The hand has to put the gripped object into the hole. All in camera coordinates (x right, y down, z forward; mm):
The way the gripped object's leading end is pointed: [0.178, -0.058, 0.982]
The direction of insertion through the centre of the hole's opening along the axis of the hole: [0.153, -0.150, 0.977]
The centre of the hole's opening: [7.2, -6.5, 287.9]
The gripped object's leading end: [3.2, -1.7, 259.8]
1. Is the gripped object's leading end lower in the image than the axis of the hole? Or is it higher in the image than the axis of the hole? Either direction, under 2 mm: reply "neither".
neither
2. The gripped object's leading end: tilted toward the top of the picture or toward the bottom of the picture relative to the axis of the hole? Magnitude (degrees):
5° down
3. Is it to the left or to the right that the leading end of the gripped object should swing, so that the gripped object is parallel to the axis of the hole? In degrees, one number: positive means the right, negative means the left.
-1
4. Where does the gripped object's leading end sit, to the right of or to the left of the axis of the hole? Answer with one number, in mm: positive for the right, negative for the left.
0.5
